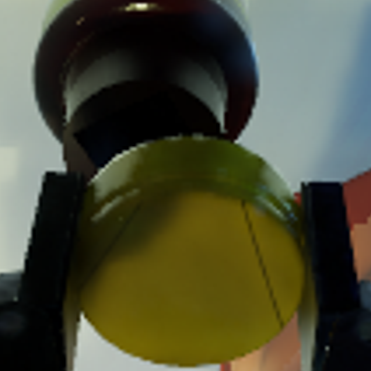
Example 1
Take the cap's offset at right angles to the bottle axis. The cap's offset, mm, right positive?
8.7 mm
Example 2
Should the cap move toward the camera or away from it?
away
